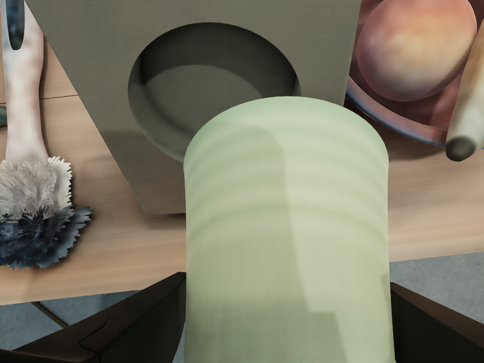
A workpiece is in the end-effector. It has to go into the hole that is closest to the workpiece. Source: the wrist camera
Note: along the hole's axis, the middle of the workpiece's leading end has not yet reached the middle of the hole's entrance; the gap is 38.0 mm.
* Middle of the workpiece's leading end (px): (282, 179)
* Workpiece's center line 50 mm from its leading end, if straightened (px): (295, 302)

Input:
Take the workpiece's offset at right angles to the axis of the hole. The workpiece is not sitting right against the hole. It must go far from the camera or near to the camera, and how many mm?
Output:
Near to the camera, by 6.0 mm.

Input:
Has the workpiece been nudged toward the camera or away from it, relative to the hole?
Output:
Away from it
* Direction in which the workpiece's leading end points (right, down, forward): [0.07, -0.76, 0.65]
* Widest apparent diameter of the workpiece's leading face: 203 px
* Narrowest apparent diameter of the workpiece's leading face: 136 px

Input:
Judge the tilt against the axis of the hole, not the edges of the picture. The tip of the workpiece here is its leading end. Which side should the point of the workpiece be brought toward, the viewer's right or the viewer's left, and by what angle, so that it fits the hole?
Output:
The viewer's left, 4°

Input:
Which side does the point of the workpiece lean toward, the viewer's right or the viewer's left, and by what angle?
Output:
The viewer's right, 4°
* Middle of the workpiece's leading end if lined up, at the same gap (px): (210, 169)

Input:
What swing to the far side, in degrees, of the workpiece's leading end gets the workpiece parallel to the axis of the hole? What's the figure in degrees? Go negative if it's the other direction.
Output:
1

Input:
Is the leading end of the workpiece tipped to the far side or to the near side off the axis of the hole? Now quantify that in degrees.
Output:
Near side, 1°
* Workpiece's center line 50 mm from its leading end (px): (284, 303)
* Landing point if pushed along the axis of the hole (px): (275, 120)
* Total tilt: 4°
